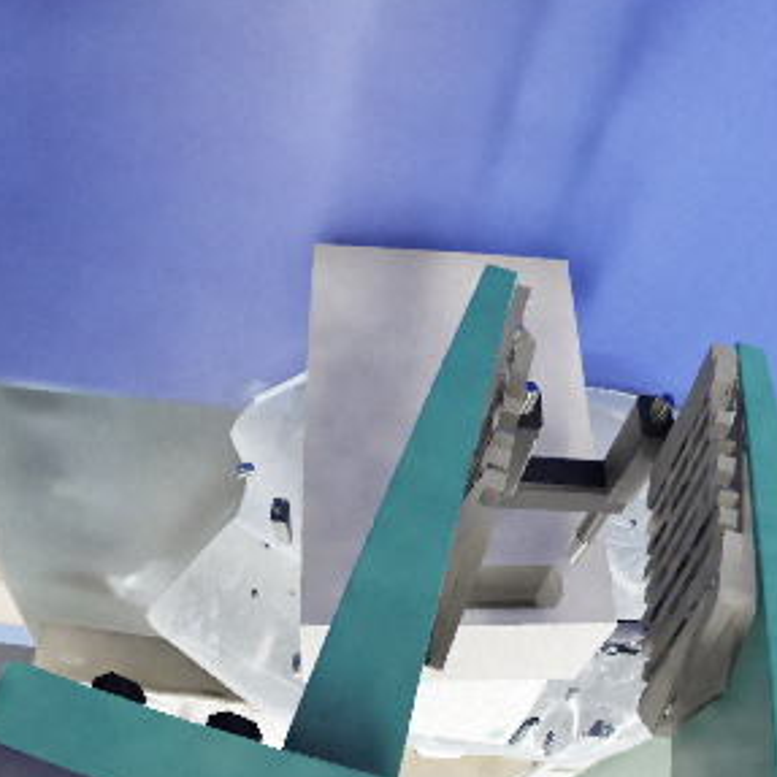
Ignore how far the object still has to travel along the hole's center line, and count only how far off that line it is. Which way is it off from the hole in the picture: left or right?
Right

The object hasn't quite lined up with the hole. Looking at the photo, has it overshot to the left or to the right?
It has overshot to the right.

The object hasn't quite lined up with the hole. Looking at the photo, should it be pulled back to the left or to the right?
It should be pulled back to the left.

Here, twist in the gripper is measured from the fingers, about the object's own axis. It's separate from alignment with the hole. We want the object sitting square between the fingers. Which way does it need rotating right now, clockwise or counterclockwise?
It needs rotating clockwise, by 14.2°.

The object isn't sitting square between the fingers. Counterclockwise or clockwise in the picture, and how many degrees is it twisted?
Counterclockwise, 14.2°
